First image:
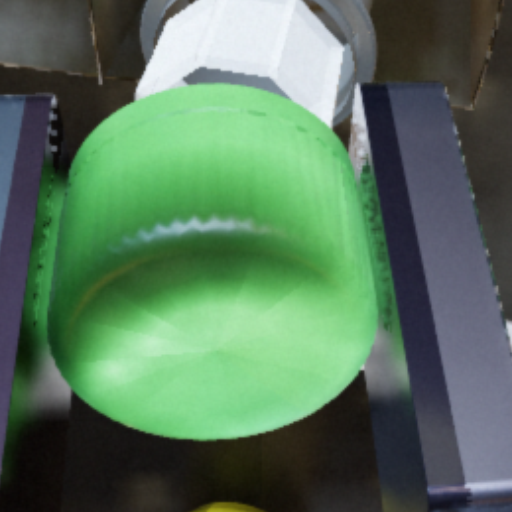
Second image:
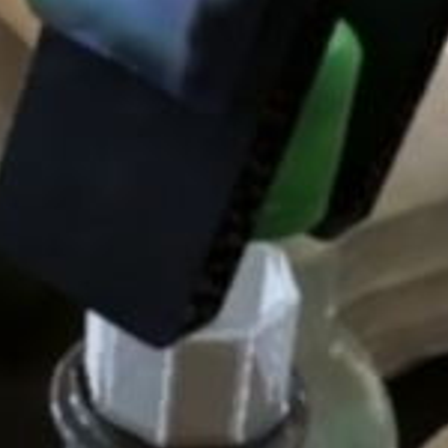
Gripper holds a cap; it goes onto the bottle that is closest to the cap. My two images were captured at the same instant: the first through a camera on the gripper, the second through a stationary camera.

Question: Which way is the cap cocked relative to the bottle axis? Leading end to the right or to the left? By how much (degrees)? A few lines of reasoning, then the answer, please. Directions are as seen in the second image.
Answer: Leading end at (191, 182)
10 mm back along its center line: (211, 83)
If it were straight, that would be at (200, 92)
The difference has a component of 10.6 px to the right
At about 10.95 px/mm, that's 10.6 / 10.95 = 1.0 mm
Its back end leans asin(1.0 / 10) = 6° that way, so its leading end points to the left
=> left, 6 deg
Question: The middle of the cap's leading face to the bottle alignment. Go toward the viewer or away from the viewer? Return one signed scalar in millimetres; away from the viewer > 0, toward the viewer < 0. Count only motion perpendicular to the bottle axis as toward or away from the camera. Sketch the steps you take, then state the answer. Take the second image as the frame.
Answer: The second image: leading end at (191, 182), bottle at (194, 277)
The first image: leading end at (213, 197), bottle at (230, 139)
Let g be the gap along the axis, d the offset away from the second image's camera, and s the offset to the right in the second image
s ≈ -1.2 mm
In the second image it looks 8.8 mm out along the axis: 0.8 g + 0.6 d = 8.8
In the first image it looks 5.4 mm out along the axis: 0.65 g - 0.5 d + 0.57 s = 5.4
Solving: g = 10.2 mm, d = 1.1 mm
=> -1.1
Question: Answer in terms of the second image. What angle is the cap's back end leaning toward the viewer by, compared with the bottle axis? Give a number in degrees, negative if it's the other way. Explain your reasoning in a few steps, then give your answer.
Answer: If it were straight, the cap would be seen about 56° from end-on
It's seen about 67° from end-on
Its back end leans 67 - 56 = 11° away from the viewer, so its leading end points toward the viewer
=> -11
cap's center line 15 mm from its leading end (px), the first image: (215, 329)
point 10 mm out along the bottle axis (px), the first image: (208, 208)
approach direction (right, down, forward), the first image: [0.13, -0.58, 0.81]
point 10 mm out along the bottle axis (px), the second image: (203, 192)
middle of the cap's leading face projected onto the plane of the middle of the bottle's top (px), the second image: (183, 269)
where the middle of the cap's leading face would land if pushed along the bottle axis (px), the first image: (235, 127)
